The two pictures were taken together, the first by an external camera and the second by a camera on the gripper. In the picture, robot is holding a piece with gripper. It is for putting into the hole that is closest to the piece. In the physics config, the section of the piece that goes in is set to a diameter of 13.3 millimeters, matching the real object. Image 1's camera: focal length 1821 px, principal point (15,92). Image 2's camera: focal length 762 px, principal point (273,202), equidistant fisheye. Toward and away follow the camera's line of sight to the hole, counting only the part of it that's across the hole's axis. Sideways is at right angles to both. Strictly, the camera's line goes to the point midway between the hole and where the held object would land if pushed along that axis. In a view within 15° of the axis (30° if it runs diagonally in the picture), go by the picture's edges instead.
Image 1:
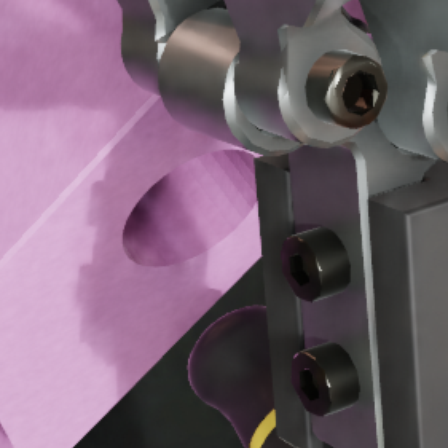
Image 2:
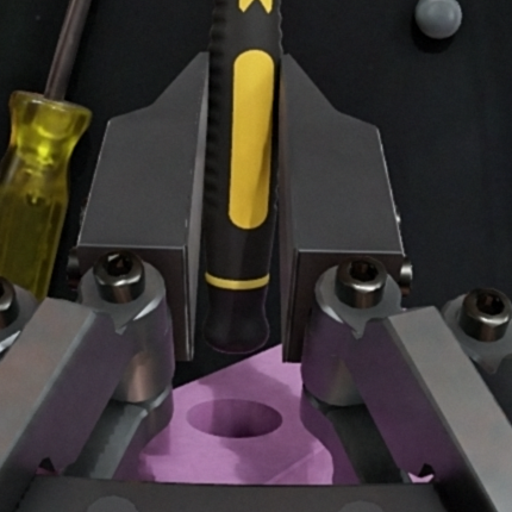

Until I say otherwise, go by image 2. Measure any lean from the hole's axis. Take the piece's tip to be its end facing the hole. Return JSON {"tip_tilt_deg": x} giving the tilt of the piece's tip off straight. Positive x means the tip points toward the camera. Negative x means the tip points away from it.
{"tip_tilt_deg": -4.5}

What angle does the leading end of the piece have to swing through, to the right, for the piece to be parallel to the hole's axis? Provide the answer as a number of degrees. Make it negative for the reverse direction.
-0.6

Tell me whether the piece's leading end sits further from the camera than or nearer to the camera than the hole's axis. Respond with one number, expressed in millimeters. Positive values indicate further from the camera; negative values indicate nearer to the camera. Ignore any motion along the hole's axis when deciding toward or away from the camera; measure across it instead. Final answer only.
9.8

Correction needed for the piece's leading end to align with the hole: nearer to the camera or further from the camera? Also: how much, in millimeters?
9.8 mm nearer

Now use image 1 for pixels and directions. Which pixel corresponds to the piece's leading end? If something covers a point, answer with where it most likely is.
(227,338)

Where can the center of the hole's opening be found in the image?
(193,209)

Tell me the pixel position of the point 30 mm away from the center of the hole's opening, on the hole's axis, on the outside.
(342,416)

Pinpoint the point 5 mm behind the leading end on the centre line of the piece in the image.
(252,369)

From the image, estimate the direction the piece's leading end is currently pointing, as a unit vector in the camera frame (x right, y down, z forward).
[-0.46, -0.59, 0.66]

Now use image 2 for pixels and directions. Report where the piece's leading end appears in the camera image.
(235,345)

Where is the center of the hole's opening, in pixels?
(234,417)

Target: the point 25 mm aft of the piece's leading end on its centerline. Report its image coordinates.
(239,219)

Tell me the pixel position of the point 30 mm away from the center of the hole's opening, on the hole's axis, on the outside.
(240,260)

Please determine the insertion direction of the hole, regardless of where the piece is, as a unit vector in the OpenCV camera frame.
[-0.05, 0.99, 0.13]

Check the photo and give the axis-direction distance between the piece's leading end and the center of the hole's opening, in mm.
11.1

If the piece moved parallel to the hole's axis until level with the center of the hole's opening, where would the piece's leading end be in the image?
(233,397)

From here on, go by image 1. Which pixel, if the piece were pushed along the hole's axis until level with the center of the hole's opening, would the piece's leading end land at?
(178,266)

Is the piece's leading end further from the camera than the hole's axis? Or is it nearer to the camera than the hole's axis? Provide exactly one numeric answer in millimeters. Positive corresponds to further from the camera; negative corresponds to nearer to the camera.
8.3

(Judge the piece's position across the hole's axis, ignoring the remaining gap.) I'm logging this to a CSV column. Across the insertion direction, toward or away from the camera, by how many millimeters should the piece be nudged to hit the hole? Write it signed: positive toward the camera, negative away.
8.3
